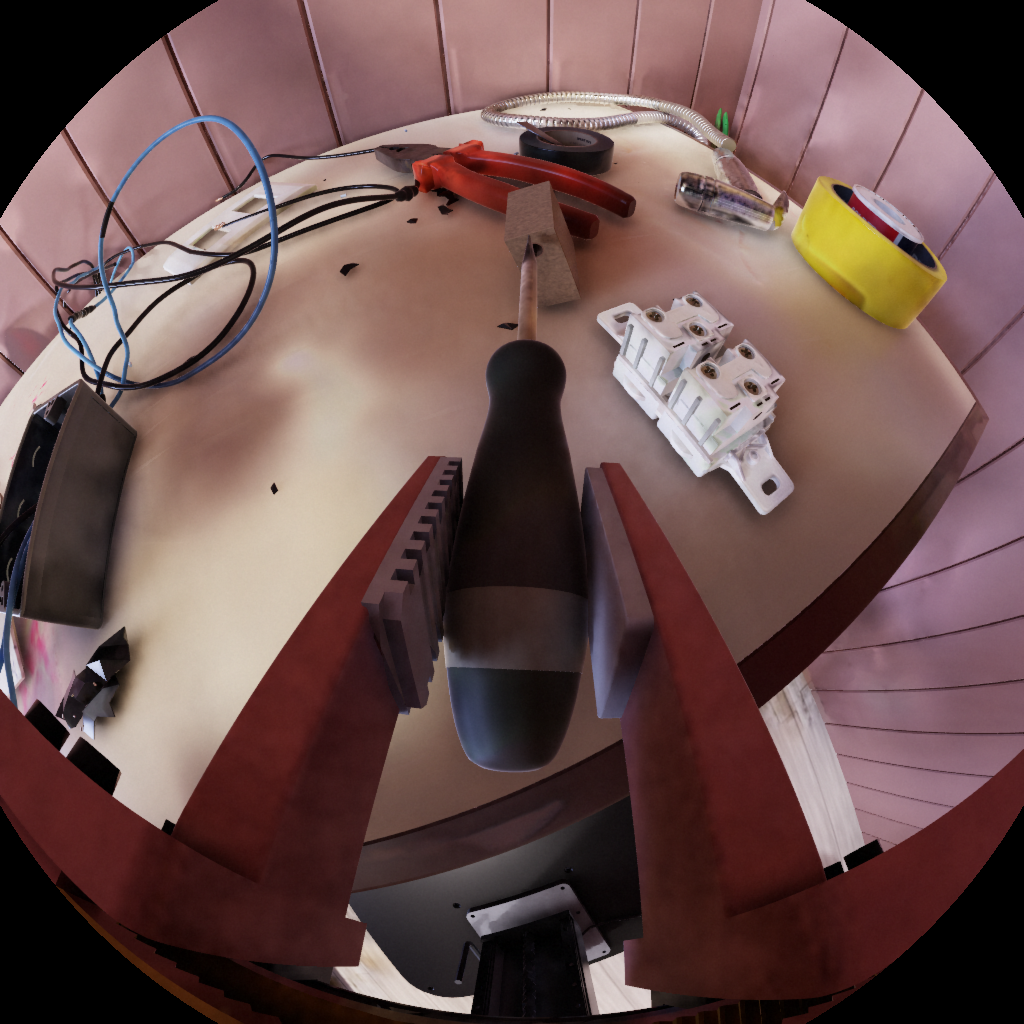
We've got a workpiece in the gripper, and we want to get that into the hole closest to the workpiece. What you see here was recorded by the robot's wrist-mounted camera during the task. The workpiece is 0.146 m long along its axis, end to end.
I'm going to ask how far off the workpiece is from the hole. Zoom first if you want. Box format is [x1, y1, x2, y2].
[470, 200, 590, 320]
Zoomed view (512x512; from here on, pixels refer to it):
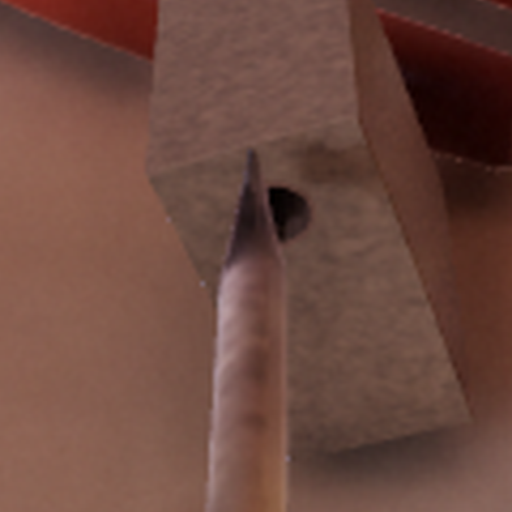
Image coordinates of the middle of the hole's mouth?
(275, 214)
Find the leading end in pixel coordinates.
(257, 167)
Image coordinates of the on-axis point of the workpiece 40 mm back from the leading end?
(249, 441)
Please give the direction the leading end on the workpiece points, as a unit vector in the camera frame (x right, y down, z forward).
[0.05, -0.91, 0.42]
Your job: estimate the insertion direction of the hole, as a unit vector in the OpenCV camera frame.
[0.03, -0.94, 0.34]
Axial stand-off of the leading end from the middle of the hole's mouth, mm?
2.9 mm
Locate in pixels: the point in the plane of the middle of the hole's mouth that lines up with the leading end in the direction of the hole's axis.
(257, 150)
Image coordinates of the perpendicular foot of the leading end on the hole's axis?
(275, 232)
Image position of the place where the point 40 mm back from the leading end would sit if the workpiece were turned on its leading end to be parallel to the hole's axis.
(258, 482)
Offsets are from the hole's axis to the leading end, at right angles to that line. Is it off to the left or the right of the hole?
left
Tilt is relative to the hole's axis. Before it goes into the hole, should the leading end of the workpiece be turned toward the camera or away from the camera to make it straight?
toward
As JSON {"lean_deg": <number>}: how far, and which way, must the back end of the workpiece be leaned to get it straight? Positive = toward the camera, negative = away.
{"lean_deg": -5.1}
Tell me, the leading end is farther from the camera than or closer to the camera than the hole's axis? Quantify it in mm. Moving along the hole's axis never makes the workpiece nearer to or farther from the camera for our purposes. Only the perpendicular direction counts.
closer, 6.8 mm
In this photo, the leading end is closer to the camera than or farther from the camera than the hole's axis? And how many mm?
closer, 6.8 mm
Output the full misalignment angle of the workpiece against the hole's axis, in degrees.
5.2°
